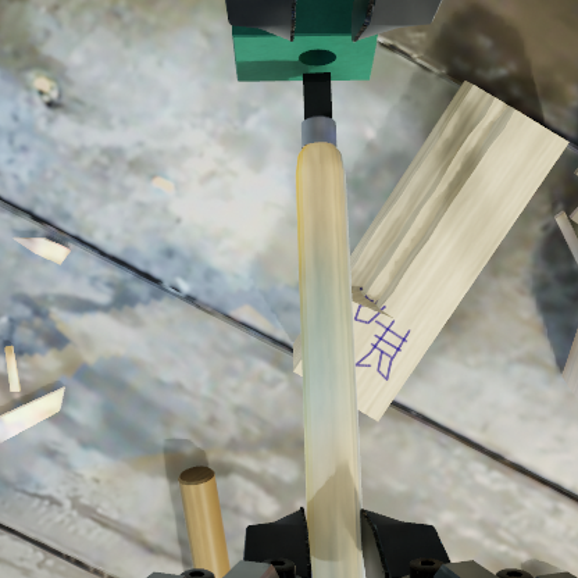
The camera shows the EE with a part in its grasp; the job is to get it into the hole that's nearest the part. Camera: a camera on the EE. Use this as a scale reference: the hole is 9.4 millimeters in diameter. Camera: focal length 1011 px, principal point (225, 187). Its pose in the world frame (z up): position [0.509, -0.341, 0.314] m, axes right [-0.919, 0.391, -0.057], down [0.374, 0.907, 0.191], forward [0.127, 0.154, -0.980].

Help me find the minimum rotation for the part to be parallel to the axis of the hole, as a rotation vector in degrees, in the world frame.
[1, 0, -1]
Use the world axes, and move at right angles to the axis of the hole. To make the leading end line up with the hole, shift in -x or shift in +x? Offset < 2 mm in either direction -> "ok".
ok
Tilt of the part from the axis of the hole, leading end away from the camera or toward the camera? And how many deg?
Toward, 1°
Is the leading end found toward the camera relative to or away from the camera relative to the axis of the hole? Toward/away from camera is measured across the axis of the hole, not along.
Away
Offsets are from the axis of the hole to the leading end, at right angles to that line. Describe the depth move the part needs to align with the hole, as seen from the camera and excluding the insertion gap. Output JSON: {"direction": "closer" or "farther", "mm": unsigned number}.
{"direction": "closer", "mm": 5}
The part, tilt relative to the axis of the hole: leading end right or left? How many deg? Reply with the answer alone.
Left, 1°
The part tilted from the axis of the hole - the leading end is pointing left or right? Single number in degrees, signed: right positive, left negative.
-1
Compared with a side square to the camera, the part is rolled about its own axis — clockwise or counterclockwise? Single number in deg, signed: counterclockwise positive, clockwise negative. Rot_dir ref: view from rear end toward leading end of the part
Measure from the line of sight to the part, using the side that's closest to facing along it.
0
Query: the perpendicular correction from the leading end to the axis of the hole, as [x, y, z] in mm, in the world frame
[-1.0, -2.1, 4.0]
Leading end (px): (316, 72)
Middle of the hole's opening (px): (317, 57)
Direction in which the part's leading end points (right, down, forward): [-0.01, -0.95, 0.31]
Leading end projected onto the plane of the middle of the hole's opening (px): (316, 65)
